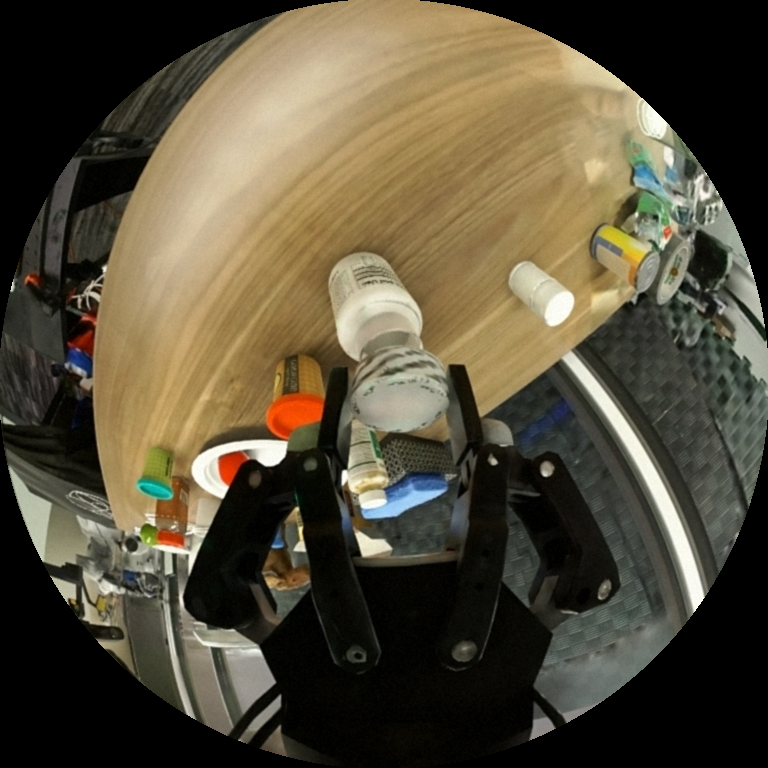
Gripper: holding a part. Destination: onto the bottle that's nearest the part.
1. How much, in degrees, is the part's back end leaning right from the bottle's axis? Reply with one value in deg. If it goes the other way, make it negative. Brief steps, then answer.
Leading end at [399, 376]
10 mm back along its center line: [400, 395]
If it were straight, that would be at [406, 393]
The difference has a component of 6.1 px left
At about 2.45 px/mm, that's 6.1 / 2.45 = 2.5 mm
Its back end leans asin(2.5 / 10) = 14° that way, so its leading end points right
So: -14
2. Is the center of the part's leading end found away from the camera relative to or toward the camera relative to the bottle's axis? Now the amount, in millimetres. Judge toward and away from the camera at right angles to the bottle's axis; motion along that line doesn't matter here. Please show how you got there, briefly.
Leading end at [399, 376], bottle at [391, 355]
Gap along the axis ≈ 14.3 mm
Pushed straight on, it lands at [390, 355]
Its miss has a component of 0.8 px toward the camera
Scale that way ≈ 1.52 px/mm
Offset = 0.8 / 1.52 = 0.5 mm
So: 0.5 mm toward
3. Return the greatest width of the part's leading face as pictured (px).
89
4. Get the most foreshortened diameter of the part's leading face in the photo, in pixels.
59
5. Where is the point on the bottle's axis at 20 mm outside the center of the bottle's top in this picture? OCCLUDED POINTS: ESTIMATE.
[404, 386]
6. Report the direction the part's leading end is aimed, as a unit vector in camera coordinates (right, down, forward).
[0.01, -0.76, 0.65]
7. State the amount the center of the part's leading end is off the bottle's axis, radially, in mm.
0.6
